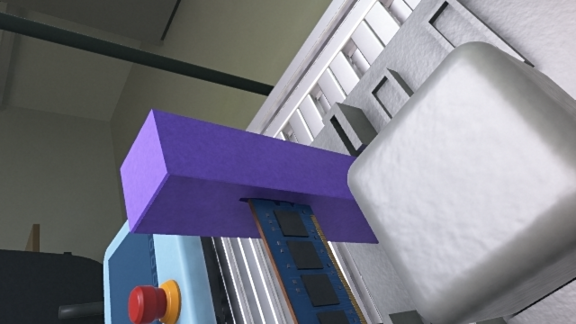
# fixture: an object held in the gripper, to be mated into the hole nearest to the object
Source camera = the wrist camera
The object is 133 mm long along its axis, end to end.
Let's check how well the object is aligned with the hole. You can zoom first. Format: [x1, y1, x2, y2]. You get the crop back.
[170, 114, 380, 324]
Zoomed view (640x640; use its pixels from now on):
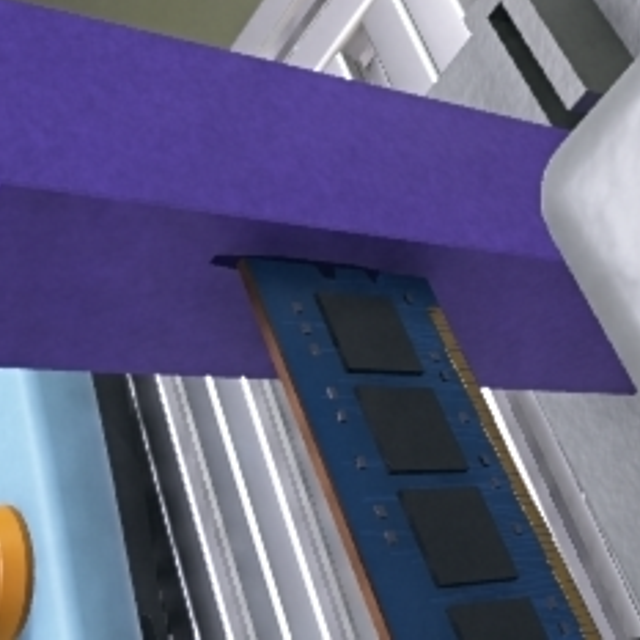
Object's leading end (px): [336, 271]
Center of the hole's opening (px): [313, 270]
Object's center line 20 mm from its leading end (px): [395, 404]
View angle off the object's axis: 59°
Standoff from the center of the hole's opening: 1.4 mm
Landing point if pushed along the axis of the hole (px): [333, 262]
